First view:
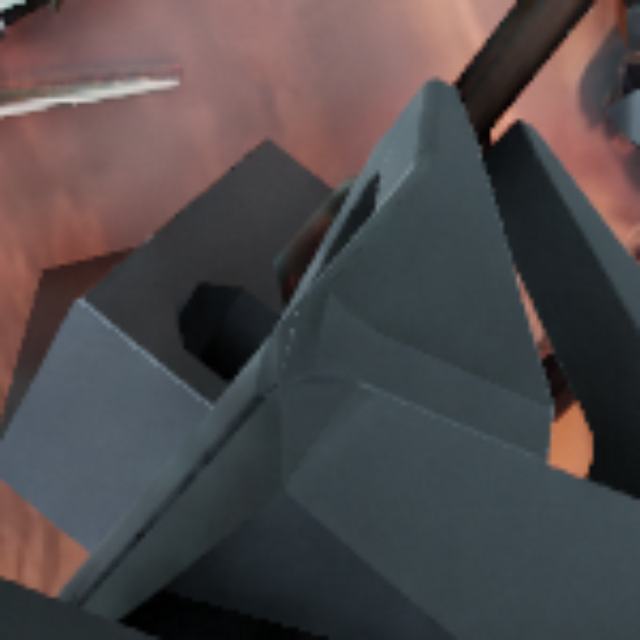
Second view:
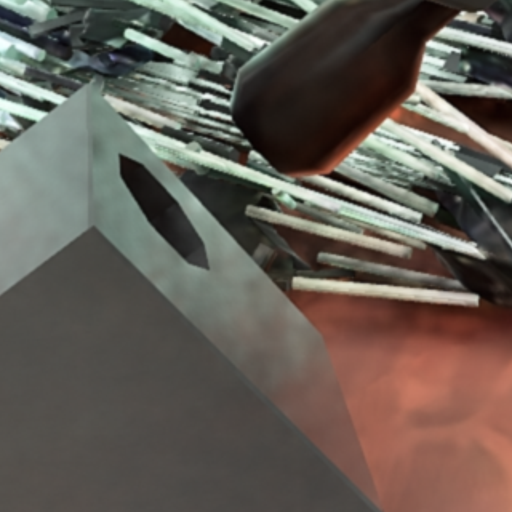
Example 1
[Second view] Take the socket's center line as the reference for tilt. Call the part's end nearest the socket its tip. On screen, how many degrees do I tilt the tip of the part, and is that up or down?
4°, up

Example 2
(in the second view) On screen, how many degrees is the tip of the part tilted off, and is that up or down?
4°, down

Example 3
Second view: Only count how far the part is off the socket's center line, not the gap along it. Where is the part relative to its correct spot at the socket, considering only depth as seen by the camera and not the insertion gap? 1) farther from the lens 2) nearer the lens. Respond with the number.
2

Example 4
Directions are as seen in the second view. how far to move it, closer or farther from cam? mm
farther, 8.4 mm

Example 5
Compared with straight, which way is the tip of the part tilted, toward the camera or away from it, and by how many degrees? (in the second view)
Away from the camera, 4°

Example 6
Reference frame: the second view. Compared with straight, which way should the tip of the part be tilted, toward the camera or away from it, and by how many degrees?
Toward the camera, 4°
